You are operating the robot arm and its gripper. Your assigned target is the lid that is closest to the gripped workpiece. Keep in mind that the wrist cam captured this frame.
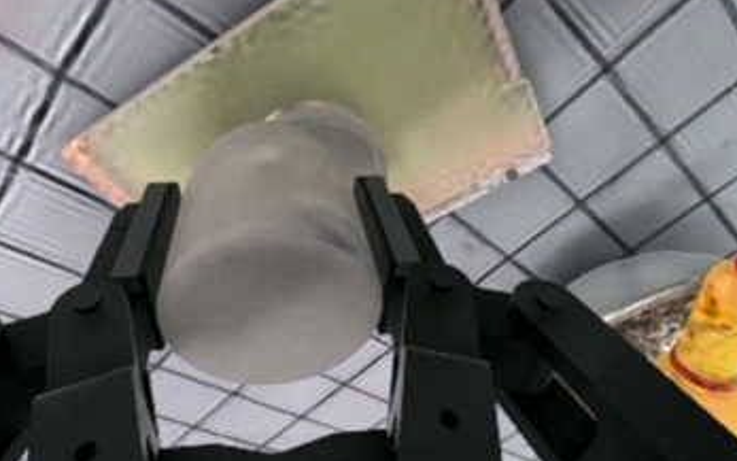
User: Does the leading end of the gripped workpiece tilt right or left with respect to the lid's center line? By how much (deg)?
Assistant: 0.1° right
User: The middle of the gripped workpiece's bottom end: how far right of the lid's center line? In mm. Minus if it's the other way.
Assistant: -15
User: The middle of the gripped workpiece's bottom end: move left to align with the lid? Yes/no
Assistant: no
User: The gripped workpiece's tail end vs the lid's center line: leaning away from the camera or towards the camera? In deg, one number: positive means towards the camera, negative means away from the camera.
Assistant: 0.2
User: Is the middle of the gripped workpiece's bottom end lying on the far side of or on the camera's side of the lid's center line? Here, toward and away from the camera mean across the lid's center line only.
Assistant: camera's side
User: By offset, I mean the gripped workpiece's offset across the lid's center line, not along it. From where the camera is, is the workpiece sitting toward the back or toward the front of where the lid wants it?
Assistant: front
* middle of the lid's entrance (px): (316, 185)
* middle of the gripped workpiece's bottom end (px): (268, 183)
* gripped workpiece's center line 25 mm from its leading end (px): (270, 235)
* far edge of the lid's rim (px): (320, 236)
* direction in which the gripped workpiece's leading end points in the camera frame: [-0.10, -0.56, 0.82]
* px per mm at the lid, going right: 3.1
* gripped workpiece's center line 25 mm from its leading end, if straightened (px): (270, 235)
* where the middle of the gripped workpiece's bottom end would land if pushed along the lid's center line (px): (268, 179)
